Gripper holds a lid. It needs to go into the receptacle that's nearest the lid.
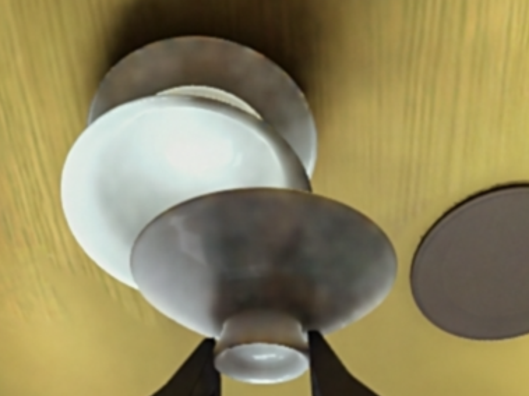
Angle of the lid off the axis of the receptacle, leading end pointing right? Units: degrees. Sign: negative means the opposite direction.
-4
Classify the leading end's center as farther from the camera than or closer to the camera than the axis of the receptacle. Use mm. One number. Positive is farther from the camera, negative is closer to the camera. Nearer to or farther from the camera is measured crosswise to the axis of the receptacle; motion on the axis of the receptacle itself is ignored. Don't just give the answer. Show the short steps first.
Leading end at [263, 271], receptacle at [185, 209]
Gap along the axis ≈ 42.2 mm
Pushed straight in, it lands at [269, 186]
Its miss has a component of 36.0 px closer to the camera
Scale that way ≈ 2.42 px/mm
Offset = 36.0 / 2.42 = 14.9 mm
Answer: -14.9
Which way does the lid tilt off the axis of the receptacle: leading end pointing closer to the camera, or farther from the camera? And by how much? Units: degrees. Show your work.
If it were straight, the lid would be seen about 42° from end-on
It's seen about 57° from end-on
Its tail end leans 57 - 42 = 15° farther from the camera, so its leading end points closer to the camera
Answer: 15 deg closer
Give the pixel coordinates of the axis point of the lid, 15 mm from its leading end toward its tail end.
[262, 318]
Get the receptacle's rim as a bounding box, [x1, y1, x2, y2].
[70, 104, 305, 296]
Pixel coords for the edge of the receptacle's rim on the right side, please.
[304, 228]
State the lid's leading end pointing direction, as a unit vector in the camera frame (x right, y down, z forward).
[0.04, -0.78, 0.62]
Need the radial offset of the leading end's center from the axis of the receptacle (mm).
30.5
